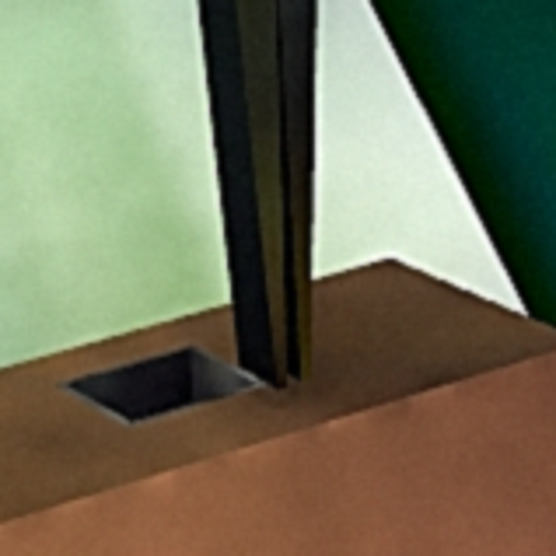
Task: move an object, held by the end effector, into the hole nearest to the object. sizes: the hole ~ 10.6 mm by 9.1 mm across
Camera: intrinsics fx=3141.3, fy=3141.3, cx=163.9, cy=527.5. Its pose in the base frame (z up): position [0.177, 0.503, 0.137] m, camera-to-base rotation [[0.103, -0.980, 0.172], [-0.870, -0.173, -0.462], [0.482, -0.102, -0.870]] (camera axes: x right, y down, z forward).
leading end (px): (274, 373)
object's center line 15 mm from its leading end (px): (265, 173)
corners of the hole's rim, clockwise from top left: (65, 384), (189, 348), (258, 383), (131, 422)
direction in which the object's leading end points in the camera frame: [0.06, 0.88, 0.47]
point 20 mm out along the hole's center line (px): (142, 114)
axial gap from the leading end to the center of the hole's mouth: 2 mm
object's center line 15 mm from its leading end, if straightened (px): (263, 168)
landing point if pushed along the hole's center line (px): (275, 395)
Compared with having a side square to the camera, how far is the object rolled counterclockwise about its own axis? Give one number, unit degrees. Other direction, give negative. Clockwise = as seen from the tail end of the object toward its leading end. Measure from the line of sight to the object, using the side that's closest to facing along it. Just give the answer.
34
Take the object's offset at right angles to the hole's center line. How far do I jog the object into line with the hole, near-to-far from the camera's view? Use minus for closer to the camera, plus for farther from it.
+3 mm
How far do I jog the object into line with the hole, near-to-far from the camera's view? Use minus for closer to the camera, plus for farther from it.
+3 mm
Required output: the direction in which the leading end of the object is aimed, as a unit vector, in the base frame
[-0.77, -0.42, -0.47]
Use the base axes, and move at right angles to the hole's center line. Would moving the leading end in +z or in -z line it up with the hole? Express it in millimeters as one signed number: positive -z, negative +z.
7
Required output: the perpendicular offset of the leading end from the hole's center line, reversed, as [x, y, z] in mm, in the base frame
[0.7, 5.6, -6.7]
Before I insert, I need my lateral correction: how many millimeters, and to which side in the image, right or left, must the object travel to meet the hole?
8 mm, left
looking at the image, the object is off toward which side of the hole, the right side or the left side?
the right side
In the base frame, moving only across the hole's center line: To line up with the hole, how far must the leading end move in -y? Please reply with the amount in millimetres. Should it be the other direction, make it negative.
-6
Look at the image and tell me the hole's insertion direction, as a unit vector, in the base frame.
[-0.81, -0.40, -0.42]
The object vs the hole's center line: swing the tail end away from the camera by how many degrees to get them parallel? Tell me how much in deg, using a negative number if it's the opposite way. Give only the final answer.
4
